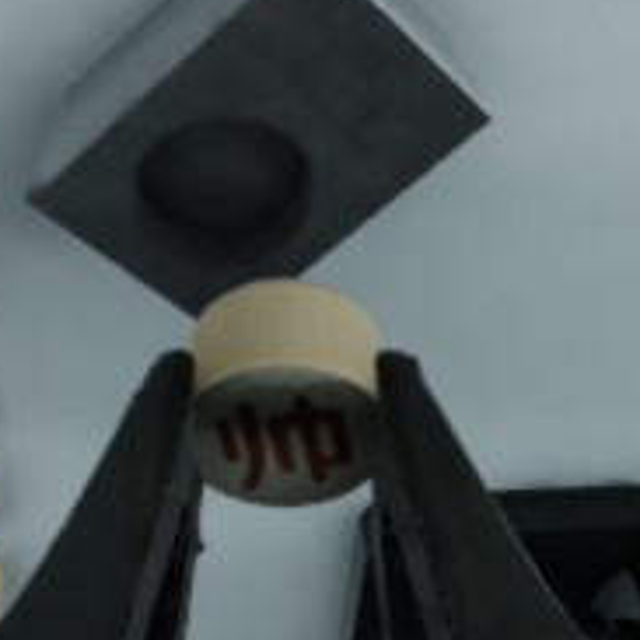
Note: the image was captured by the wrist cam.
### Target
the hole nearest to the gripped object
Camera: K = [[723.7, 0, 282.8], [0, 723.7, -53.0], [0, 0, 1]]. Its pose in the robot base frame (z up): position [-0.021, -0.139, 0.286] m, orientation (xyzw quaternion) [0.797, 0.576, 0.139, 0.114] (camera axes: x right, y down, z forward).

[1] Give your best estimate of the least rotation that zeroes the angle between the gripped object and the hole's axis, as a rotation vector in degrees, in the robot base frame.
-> [-6, -1, 0]

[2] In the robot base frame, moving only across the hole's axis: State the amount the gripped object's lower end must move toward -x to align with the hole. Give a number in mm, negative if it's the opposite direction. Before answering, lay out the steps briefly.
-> Move to the right ≈ -7.4 mm, along [0.26, 0.96, 0.00]
Move further from the camera ≈ -5.4 mm, along [0.96, -0.26, 0.00]
x: -7.4 × 0.26 + -5.4 × 0.96 = -7.1 mm
Answer: 7.1

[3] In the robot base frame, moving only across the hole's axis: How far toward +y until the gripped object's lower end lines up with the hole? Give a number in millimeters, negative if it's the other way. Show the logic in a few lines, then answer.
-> Move to the right ≈ -7.4 mm, along [0.26, 0.96, 0.00]
Move further from the camera ≈ -5.4 mm, along [0.96, -0.26, 0.00]
y: -7.4 × 0.96 + -5.4 × -0.26 = -5.7 mm
Answer: -5.7

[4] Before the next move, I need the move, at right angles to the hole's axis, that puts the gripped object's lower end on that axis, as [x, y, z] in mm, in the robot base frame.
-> [-7.2, -5.7, 0.0]

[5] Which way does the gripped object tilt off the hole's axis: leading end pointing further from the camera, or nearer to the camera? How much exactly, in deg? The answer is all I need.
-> Nearer, 2 deg

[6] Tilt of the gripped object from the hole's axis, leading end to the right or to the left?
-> Right

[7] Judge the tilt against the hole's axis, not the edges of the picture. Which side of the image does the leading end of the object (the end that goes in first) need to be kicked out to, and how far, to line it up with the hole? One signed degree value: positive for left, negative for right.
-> 5°

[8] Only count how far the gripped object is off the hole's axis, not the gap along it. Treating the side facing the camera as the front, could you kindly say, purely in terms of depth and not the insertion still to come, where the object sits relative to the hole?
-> Behind it

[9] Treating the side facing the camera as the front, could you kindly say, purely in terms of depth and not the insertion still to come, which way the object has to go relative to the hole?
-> Toward the front

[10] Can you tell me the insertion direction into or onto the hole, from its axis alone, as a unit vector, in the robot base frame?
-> [0.00, 0.00, -1.00]
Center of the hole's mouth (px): (222, 195)
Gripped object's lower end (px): (284, 345)
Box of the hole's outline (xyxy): [128, 115, 313, 268]
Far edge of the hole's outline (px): (228, 267)
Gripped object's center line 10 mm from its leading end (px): (284, 420)
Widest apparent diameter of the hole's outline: 185 px
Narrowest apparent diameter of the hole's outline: 151 px
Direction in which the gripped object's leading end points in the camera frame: [0.00, -0.38, 0.92]
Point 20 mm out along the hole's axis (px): (224, 295)
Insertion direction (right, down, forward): [-0.09, -0.34, 0.94]
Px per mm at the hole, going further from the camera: 5.2
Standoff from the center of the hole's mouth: 23.9 mm
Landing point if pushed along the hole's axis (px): (270, 218)
